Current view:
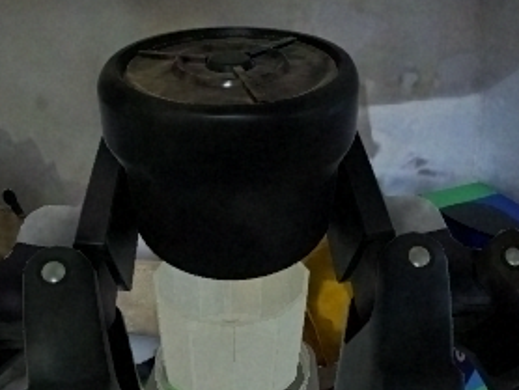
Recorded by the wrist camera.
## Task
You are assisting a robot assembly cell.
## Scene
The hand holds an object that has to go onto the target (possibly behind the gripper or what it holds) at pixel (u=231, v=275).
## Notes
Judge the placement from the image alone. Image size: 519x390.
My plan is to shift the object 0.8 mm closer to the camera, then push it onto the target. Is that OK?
No. That move goes the wrong way. Swing the object's back end 16 degrees farther from the camera, pivoting on its leading end. Shift the object 0.8 mm farther from the camera. Then slide it straight on.
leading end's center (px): (233, 206)
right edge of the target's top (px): (309, 272)
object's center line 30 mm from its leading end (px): (231, 95)
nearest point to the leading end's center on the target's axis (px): (231, 205)
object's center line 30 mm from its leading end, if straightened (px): (232, 85)
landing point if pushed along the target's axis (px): (233, 277)
